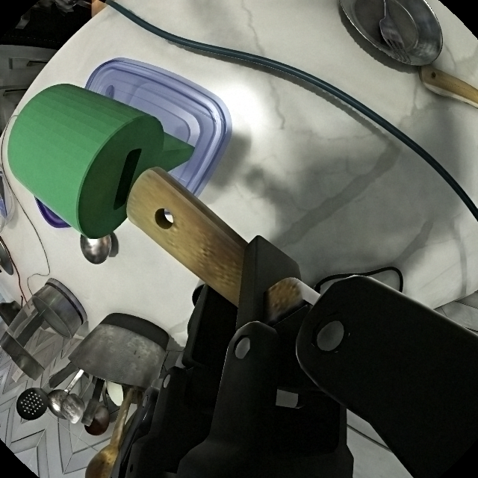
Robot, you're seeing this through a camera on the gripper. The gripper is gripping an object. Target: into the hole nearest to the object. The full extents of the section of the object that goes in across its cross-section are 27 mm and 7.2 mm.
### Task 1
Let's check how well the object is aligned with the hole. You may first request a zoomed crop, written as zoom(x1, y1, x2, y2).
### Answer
zoom(30, 80, 250, 300)
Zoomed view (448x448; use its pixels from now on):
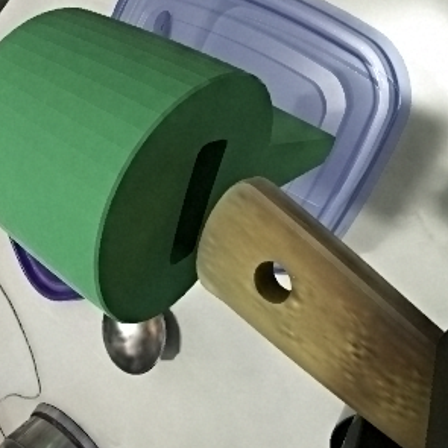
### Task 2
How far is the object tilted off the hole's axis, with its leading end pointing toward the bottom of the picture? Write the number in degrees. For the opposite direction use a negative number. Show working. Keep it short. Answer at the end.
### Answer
Leading end at (213, 218)
50 mm back along its center line: (405, 380)
If it were straight, that would be at (429, 343)
The difference has a component of 44.0 px toward the bottom of the picture
At about 5.19 px/mm, that's 44.0 / 5.19 = 8.5 mm
Its back end leans asin(8.5 / 50) = 10° that way, so its leading end points toward the top of the picture
Answer: -10
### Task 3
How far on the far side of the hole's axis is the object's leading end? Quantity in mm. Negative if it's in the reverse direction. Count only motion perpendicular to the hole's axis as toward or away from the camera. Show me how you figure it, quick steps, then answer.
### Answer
Leading end at (213, 218), hole at (195, 204)
Gap along the axis ≈ 8.4 mm
Pushed straight in, it lands at (183, 200)
Its miss has a component of 12.7 px nearer to the camera
Scale that way ≈ 2.05 px/mm
Offset = 12.7 / 2.05 = 6.2 mm
Answer: -6.2
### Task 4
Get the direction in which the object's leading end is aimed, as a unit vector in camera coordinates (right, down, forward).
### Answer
[-0.77, -0.64, -0.08]
